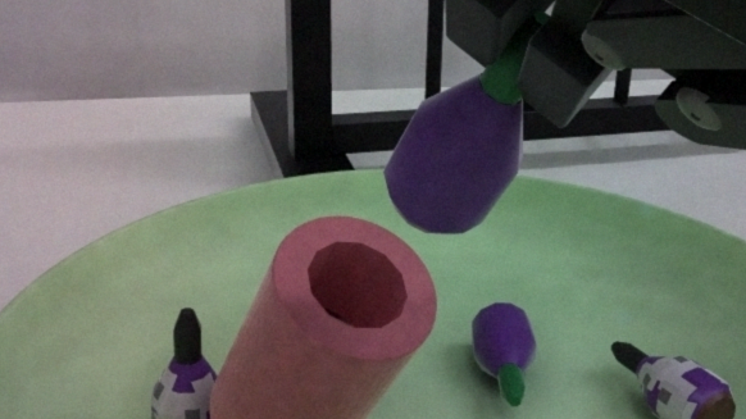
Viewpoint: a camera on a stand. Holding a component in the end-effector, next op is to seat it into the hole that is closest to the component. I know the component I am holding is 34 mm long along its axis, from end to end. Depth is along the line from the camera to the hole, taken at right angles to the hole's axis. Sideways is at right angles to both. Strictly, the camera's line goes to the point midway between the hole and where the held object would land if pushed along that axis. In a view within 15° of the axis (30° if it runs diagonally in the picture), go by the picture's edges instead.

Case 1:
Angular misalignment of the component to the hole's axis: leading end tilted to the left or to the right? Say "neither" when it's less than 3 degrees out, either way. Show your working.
Leading end at [426, 204]
30 mm back along its center line: [528, 45]
If it were straight, that would be at [526, 44]
The difference has a component of 2.3 px to the right
At about 8.61 px/mm, that's 2.3 / 8.61 = 0.3 mm
Its rear end leans asin(0.3 / 30) = 1° that way, so its leading end points to the left
=> neither

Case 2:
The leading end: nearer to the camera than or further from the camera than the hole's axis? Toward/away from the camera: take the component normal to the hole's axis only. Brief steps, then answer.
Leading end at [426, 204], hole at [358, 283]
Gap along the axis ≈ 28.0 mm
Pushed straight in, it lands at [358, 313]
Its miss has a component of 25.0 px nearer to the camera
Scale that way ≈ 4.77 px/mm
Offset = 25.0 / 4.77 = 5.2 mm
=> nearer

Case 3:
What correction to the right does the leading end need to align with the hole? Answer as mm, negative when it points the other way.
-2.5
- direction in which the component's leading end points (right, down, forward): [-0.39, 0.62, 0.68]
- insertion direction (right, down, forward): [-0.38, 0.63, 0.68]
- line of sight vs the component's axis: 47 degrees
